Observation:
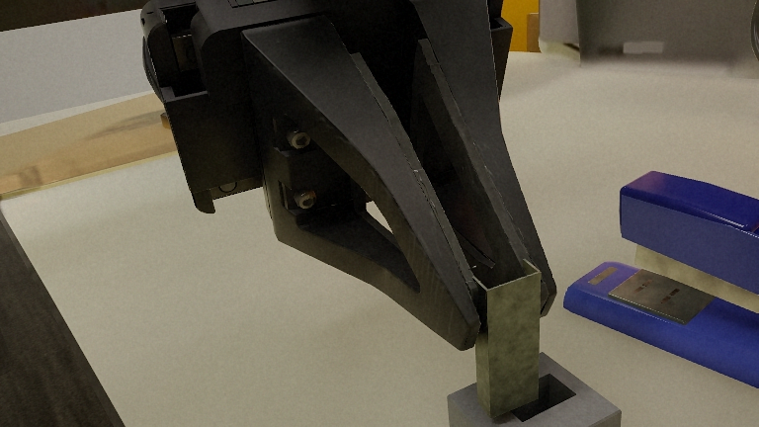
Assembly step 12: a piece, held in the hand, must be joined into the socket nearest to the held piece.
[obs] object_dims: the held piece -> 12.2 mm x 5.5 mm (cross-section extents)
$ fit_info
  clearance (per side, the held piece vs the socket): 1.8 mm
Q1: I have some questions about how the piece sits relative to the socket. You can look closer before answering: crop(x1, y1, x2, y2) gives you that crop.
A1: crop(370, 197, 600, 427)
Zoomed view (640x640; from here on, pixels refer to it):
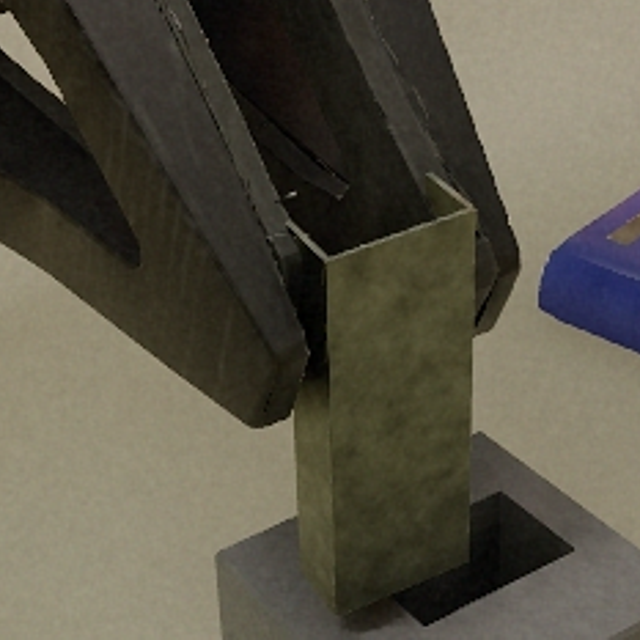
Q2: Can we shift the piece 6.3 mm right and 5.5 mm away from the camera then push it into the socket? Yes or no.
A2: No. Swing the piece's back end 5° away from the camera, pivoting on its lower end. Twist it 5° counterclockwise, as seen from its back end. Then make that move, and guide it straight in.
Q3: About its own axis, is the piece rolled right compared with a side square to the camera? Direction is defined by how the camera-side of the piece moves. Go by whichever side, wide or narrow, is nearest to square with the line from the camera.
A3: Yes
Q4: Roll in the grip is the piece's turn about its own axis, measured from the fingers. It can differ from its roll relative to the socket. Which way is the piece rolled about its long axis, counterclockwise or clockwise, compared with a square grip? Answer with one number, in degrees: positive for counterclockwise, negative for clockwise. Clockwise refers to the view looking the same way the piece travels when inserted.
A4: -1
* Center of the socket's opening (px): (464, 555)
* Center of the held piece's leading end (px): (384, 566)
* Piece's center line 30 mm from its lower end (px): (380, 261)
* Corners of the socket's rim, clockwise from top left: (353, 561), (500, 490), (577, 549), (424, 627)
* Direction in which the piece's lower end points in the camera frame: [0.11, 0.88, 0.47]
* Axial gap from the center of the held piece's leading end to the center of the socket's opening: 3.2 mm
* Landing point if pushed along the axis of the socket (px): (385, 597)
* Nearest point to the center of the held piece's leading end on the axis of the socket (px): (464, 525)
